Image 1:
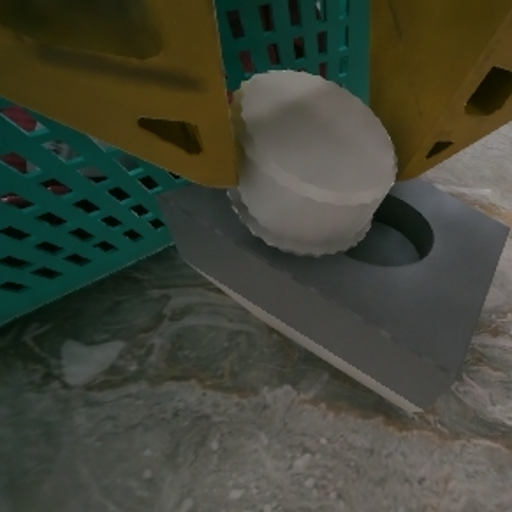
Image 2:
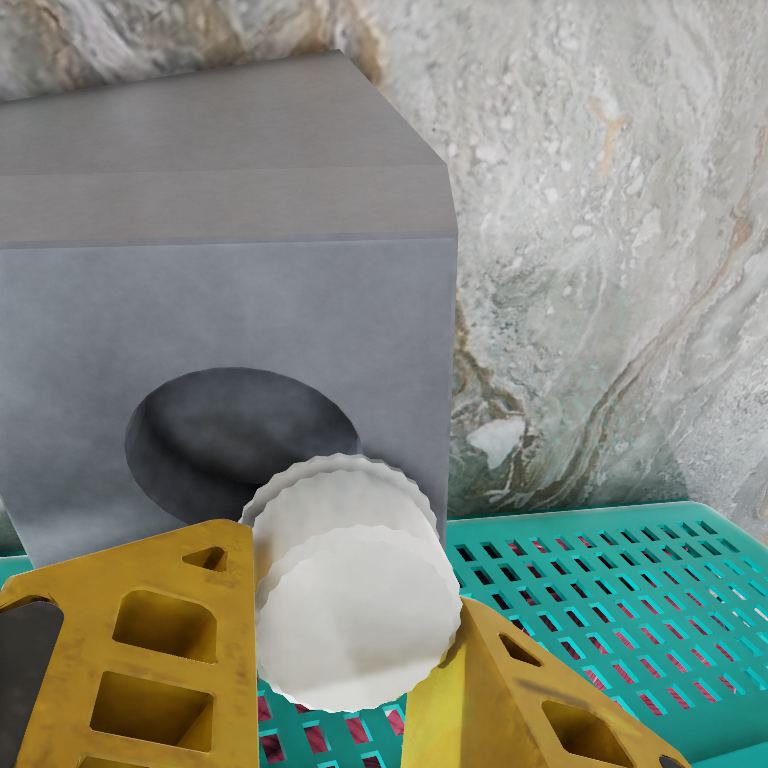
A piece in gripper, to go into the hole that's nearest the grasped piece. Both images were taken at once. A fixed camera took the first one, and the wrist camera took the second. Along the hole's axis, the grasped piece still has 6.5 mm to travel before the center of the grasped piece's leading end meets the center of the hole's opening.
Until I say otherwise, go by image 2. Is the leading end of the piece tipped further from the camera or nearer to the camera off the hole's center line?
further
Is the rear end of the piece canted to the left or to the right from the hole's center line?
right
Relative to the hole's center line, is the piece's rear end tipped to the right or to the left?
right
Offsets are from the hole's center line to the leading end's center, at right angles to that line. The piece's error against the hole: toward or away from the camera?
Away
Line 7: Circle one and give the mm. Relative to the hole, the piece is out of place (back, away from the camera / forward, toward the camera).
Back, away from the camera, 11 mm
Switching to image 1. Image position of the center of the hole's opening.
(376, 222)
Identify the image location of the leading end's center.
(308, 196)
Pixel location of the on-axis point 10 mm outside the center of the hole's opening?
(384, 192)
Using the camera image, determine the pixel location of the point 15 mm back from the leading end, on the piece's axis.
(321, 153)
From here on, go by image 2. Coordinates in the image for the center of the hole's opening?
(245, 460)
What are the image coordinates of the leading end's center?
(336, 548)
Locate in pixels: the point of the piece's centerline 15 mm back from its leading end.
(350, 603)
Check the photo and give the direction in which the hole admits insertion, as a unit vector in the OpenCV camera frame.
[-0.01, -0.63, 0.78]
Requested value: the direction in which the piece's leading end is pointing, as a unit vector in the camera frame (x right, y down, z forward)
[-0.19, -0.32, 0.93]
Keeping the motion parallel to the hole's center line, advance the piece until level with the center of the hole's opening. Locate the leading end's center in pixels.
(337, 517)
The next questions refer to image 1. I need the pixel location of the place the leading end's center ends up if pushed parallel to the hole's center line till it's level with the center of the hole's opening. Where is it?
(307, 218)
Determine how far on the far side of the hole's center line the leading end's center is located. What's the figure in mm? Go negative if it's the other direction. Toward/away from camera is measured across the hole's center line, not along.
-5
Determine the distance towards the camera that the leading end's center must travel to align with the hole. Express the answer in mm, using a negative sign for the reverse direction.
-5
